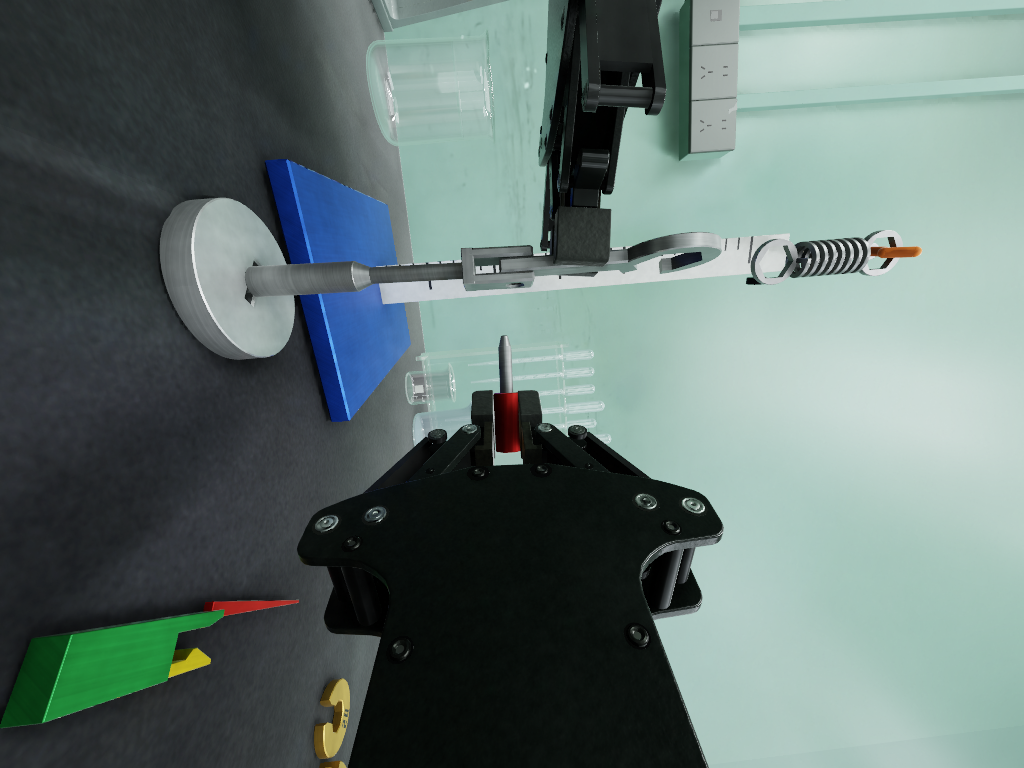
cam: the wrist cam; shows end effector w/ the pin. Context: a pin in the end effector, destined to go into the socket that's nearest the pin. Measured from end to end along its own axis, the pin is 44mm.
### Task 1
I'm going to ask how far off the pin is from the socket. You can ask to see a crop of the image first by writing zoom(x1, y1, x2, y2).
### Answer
zoom(390, 250, 580, 440)
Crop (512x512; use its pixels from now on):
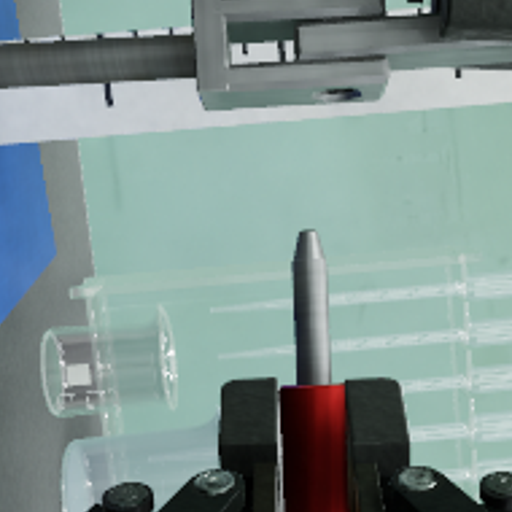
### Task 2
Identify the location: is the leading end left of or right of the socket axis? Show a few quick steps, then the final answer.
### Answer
Leading end at (308, 230), socket at (337, 94)
Gap along the axis ≈ 18.5 mm
Pushed straight in, it lands at (299, 99)
Its miss has a component of 37.6 px left
Scale that way ≈ 7.14 px/mm
Offset = 37.6 / 7.14 = 5.3 mm
Answer: Left
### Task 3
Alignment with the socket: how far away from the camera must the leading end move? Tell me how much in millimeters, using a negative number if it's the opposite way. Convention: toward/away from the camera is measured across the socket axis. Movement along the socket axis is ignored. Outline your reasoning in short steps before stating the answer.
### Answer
Leading end at (308, 230), socket at (337, 94)
Gap along the axis ≈ 18.5 mm
Pushed straight in, it lands at (299, 99)
Its miss has a component of 2.4 px farther from the camera
Scale that way ≈ 1.74 px/mm
Offset = 2.4 / 1.74 = 1.4 mm
Answer: -1.4
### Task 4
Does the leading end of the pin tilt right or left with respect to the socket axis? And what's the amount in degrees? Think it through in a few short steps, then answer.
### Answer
Leading end at (308, 230)
30 mm back along its center line: (316, 443)
If it were straight, that would be at (321, 442)
The difference has a component of 4.2 px left
At about 7.08 px/mm, that's 4.2 / 7.08 = 0.6 mm
Its rear end leans asin(0.6 / 30) = 1° that way, so its leading end points right
Answer: Right, 1°
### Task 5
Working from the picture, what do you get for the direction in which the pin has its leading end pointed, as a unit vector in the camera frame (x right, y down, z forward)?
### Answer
[-0.04, -1.00, 0.00]
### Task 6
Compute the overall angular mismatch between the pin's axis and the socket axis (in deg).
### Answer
1°
